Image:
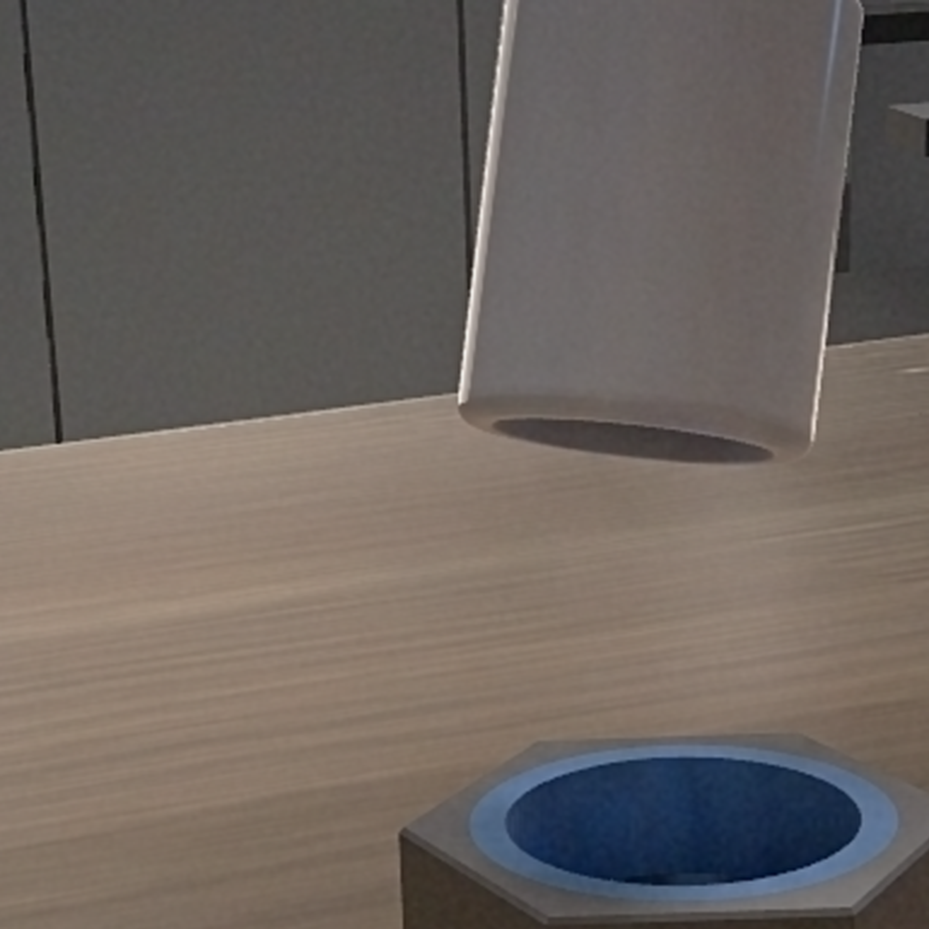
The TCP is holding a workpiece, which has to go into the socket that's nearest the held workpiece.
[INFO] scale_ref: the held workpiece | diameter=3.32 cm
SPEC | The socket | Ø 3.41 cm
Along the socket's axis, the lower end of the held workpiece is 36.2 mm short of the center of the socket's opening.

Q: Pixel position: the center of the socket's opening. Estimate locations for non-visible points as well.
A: (682, 817)
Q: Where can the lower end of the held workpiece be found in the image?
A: (632, 441)
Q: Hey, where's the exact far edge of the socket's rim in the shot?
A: (680, 756)
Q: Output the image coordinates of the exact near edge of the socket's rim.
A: (684, 885)
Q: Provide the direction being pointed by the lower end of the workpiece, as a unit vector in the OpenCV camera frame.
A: [-0.11, 0.99, 0.00]
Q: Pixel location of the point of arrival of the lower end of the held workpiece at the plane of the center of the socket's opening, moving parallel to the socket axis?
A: (638, 805)
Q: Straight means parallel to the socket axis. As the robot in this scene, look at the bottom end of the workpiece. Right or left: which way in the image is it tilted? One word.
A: left
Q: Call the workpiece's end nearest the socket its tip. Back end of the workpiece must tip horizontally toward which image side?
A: Left
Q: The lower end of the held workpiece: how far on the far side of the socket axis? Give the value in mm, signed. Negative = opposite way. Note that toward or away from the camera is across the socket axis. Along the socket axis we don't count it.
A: 3.6
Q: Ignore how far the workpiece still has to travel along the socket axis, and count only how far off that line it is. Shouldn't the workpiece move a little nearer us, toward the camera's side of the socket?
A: Yes
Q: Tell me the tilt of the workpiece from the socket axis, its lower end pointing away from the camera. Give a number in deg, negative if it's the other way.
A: -21
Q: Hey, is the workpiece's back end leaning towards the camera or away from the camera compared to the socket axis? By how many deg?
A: away, 21°
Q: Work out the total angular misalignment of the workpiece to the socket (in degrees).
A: 22°
